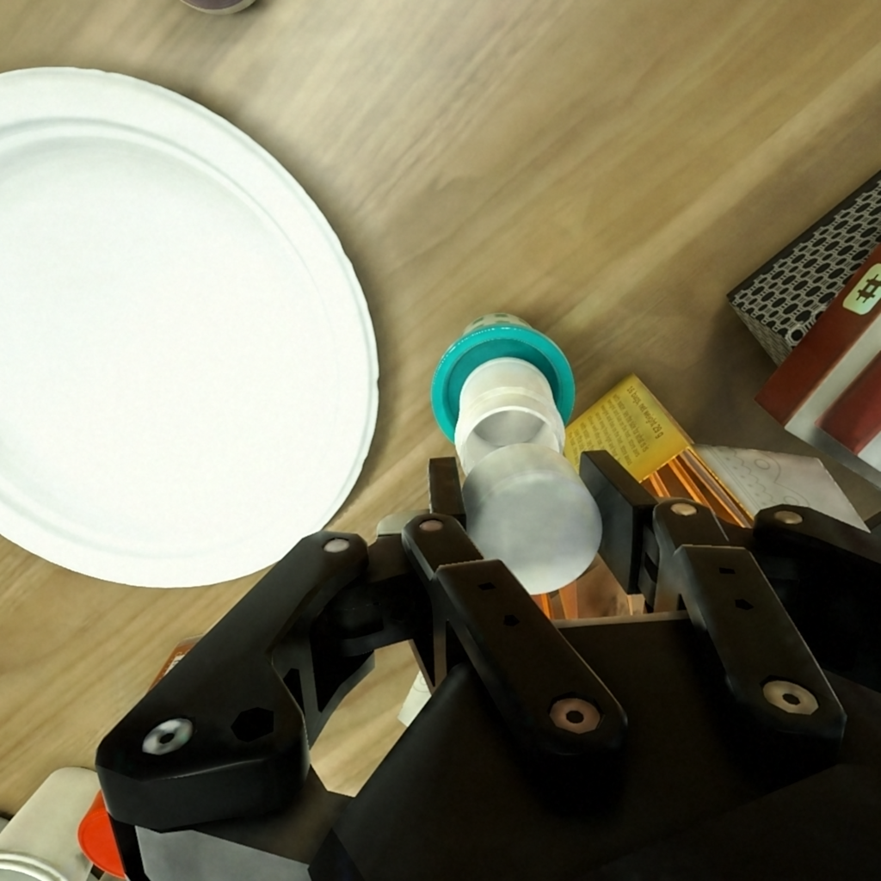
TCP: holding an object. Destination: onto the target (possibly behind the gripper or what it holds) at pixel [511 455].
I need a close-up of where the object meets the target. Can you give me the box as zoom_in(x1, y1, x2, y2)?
zoom_in(400, 390, 670, 660)
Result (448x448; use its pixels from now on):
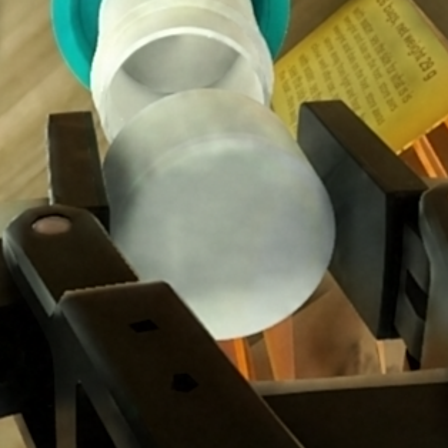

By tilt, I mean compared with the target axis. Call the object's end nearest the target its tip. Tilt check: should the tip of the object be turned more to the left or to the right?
right

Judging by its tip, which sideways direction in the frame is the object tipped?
Left

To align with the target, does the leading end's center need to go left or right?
Left

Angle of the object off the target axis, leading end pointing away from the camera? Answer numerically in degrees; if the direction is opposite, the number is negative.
1

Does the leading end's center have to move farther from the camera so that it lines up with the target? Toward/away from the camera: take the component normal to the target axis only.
No

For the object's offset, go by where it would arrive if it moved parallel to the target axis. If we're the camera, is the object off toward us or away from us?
away from us
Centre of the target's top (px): [185, 108]
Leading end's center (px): [200, 184]
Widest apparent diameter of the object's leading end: 206 px
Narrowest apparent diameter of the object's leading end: 182 px
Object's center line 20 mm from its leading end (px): [227, 246]
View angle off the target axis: 24 deg
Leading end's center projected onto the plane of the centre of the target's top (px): [192, 133]
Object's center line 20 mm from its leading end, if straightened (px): [209, 250]
